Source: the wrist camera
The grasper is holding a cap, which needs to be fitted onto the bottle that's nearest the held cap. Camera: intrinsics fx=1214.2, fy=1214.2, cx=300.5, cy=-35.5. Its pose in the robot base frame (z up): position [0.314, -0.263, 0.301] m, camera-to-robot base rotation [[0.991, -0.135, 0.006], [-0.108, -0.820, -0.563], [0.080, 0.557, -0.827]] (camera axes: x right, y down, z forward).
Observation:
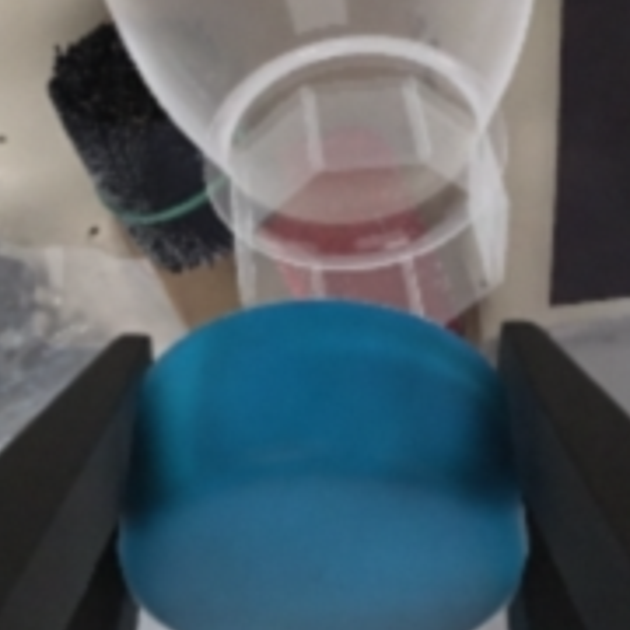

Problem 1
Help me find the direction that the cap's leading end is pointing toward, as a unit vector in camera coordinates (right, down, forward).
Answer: [0.01, -0.58, 0.82]
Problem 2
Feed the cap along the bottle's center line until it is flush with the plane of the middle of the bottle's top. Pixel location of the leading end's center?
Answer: (309, 304)
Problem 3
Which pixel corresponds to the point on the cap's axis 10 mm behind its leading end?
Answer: (322, 528)
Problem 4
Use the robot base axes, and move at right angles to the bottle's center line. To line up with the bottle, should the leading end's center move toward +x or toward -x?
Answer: +x
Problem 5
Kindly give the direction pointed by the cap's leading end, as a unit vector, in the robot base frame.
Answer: [0.09, 0.01, -1.00]
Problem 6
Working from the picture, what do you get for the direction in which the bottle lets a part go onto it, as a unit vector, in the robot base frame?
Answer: [0.00, 0.00, -1.00]
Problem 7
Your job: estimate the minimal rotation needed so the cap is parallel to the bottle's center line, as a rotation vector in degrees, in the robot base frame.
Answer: [-1, 5, 0]
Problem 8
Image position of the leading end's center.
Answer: (321, 418)
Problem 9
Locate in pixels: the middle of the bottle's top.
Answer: (372, 256)
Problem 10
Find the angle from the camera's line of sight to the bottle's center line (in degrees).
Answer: 48
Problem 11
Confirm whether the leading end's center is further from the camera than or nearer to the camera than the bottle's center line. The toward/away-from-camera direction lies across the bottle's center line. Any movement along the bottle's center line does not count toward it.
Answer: Further
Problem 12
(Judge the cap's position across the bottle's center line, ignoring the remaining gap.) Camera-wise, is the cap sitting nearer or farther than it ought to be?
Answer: farther
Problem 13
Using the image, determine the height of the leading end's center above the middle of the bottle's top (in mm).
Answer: 12.7
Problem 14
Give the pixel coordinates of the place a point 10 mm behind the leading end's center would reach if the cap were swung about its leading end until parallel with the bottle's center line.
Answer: (333, 526)
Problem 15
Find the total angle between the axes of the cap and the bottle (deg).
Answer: 5
